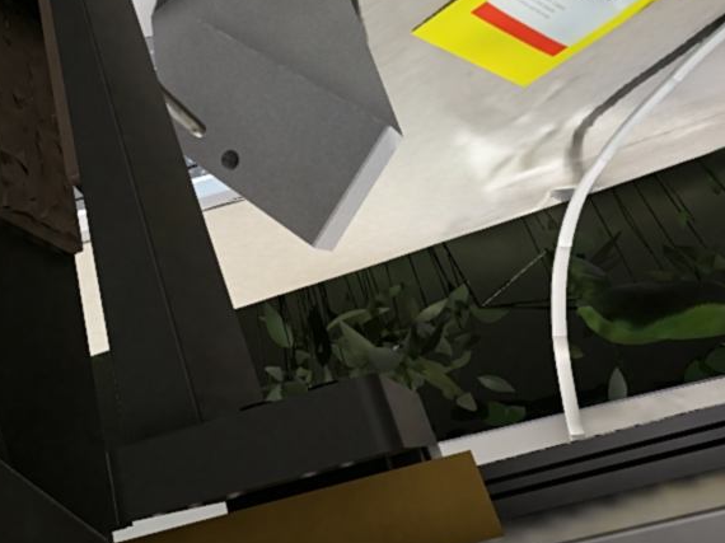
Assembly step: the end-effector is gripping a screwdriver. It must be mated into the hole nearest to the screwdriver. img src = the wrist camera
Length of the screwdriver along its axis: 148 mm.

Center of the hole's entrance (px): [230, 160]
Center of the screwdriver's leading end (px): [205, 135]
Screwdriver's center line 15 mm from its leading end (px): [184, 116]
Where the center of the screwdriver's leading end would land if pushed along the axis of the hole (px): [237, 148]
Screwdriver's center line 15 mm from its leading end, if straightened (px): [178, 123]
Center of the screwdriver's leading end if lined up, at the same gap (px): [197, 147]
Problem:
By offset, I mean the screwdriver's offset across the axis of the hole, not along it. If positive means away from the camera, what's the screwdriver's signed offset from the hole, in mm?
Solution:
-0.7 mm
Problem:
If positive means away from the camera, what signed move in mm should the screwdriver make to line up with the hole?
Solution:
+0.7 mm
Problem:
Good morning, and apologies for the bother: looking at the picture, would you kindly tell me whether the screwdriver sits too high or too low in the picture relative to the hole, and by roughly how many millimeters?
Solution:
Too high, by 4.0 mm
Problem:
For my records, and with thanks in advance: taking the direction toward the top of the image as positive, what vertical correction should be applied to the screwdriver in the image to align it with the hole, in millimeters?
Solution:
-4.0 mm
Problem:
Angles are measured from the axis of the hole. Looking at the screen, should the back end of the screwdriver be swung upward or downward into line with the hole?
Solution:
downward
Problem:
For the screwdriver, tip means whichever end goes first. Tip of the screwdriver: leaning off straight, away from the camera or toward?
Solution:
Away
